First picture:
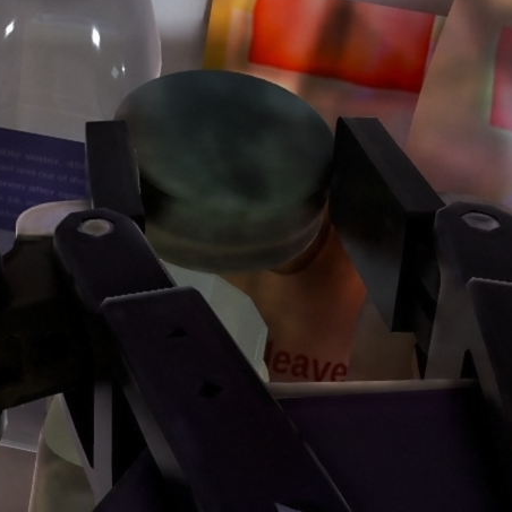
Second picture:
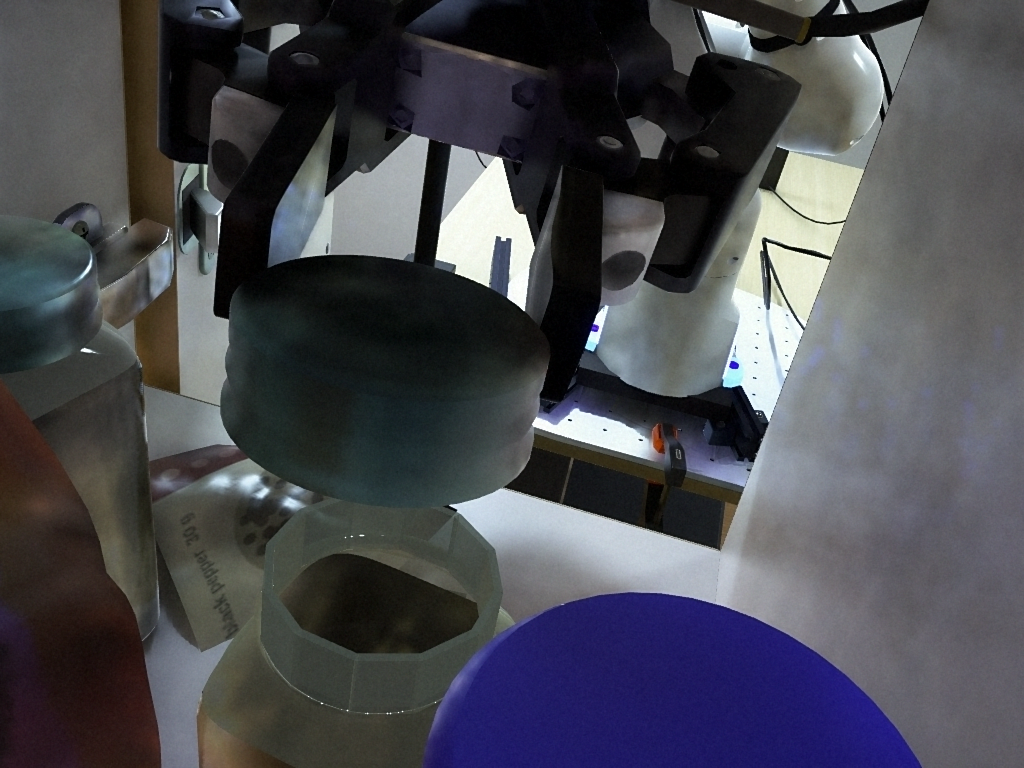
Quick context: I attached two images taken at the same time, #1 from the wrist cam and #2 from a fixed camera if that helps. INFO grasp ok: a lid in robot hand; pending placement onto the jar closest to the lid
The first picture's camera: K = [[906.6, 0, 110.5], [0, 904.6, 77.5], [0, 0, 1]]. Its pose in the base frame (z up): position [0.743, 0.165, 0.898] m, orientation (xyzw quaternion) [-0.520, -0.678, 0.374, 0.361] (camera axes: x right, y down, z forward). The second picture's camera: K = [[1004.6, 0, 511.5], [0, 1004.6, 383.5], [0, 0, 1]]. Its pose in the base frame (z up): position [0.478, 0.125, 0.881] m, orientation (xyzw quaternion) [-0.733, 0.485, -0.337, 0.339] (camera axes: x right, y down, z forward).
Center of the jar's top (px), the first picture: (177, 321)
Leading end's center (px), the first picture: (212, 193)
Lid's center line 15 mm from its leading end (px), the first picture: (223, 134)
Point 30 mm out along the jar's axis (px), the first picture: (197, 207)
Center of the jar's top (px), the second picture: (384, 568)
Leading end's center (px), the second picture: (381, 417)
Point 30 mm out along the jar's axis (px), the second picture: (404, 420)
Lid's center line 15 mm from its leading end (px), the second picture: (397, 322)
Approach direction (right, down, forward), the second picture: [-0.16, 0.82, 0.54]
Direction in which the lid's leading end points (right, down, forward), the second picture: [-0.20, 0.87, 0.44]
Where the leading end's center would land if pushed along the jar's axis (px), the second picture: (362, 577)
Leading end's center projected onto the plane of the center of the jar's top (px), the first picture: (190, 313)
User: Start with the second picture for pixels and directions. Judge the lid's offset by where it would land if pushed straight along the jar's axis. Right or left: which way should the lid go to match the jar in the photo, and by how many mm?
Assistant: Right, 3 mm
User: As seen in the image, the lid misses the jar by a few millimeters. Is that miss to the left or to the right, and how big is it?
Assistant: To the left, 3 mm
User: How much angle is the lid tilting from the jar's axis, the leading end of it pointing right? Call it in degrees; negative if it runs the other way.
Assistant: -3
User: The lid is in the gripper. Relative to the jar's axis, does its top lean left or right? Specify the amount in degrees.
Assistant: Right, 3°
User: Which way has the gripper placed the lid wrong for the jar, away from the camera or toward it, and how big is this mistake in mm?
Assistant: Toward the camera, 2 mm.
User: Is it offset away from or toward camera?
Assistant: Toward
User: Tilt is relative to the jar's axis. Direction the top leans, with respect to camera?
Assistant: Away from the camera.
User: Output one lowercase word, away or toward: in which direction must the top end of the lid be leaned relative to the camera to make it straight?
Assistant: toward
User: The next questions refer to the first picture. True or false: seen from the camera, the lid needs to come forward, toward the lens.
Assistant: True
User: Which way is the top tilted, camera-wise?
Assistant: Toward the camera.
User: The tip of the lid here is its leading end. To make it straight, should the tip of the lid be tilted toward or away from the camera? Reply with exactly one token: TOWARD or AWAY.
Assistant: TOWARD
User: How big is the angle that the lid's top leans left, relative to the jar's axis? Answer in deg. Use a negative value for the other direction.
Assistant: 0
